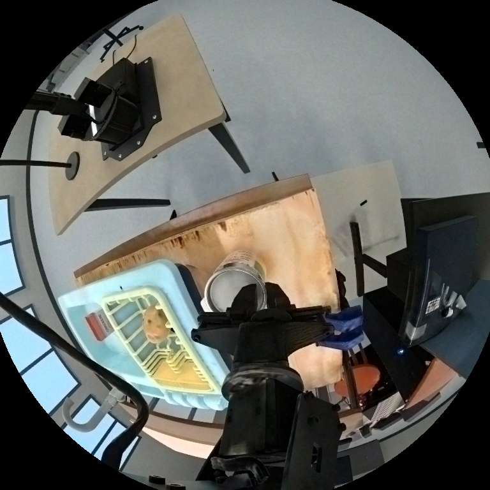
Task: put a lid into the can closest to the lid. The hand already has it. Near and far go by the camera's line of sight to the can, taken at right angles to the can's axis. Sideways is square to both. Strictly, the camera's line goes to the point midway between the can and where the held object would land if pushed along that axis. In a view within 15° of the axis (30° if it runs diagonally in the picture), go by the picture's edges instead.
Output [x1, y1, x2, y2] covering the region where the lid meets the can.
[180, 240, 280, 340]
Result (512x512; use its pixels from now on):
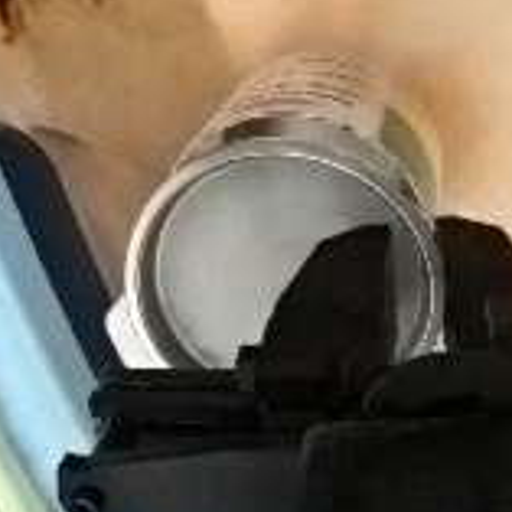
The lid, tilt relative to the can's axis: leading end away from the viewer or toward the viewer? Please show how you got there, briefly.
Leading end at (287, 278)
10 mm back along its center line: (280, 298)
If it were straight, that would be at (277, 302)
The difference has a component of 4.6 px toward the viewer
At about 4.48 px/mm, that's 4.6 / 4.48 = 1.0 mm
Its rear end leans asin(1.0 / 10) = 6° that way, so its leading end points away from the viewer
Final answer: Away
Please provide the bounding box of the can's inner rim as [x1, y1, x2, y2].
[161, 115, 428, 361]
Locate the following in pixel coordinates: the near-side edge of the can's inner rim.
(339, 126)
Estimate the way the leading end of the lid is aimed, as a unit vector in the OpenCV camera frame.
[0.08, -0.12, 0.99]
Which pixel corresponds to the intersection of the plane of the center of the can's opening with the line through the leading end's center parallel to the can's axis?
(297, 252)
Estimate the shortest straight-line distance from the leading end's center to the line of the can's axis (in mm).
2.0 mm
